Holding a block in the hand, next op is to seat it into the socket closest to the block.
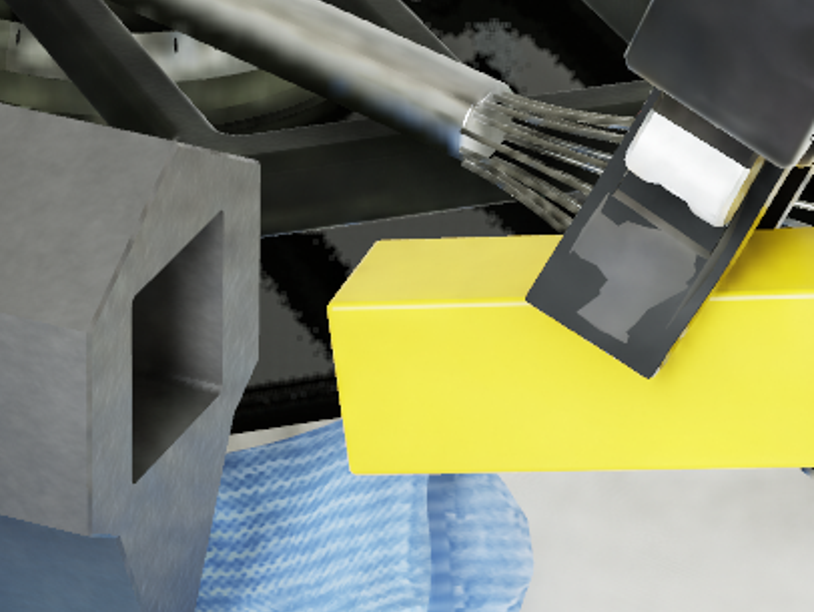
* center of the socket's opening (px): (178, 346)
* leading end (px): (361, 357)
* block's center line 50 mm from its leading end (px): (696, 349)
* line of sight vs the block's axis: 73 deg
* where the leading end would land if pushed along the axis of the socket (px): (133, 304)
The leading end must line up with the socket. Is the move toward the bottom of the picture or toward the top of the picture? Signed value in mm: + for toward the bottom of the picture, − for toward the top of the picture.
4.6
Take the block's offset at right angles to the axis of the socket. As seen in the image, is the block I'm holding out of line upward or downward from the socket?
upward
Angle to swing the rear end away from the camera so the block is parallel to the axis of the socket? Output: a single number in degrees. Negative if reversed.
-2
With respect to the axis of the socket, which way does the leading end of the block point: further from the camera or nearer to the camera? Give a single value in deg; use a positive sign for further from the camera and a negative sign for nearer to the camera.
-2
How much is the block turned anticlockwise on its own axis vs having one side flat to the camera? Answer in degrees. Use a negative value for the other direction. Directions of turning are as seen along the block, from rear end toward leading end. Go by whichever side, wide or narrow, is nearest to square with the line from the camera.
21
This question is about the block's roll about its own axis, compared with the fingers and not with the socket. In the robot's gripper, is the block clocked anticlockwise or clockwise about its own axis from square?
anticlockwise
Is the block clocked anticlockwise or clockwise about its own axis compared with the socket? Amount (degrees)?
clockwise, 5 deg
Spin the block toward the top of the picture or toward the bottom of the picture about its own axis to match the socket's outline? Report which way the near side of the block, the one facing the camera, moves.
down
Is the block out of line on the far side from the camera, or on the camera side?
On the camera side, 20.9 mm.
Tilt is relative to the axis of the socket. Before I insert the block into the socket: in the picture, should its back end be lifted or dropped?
Dropped
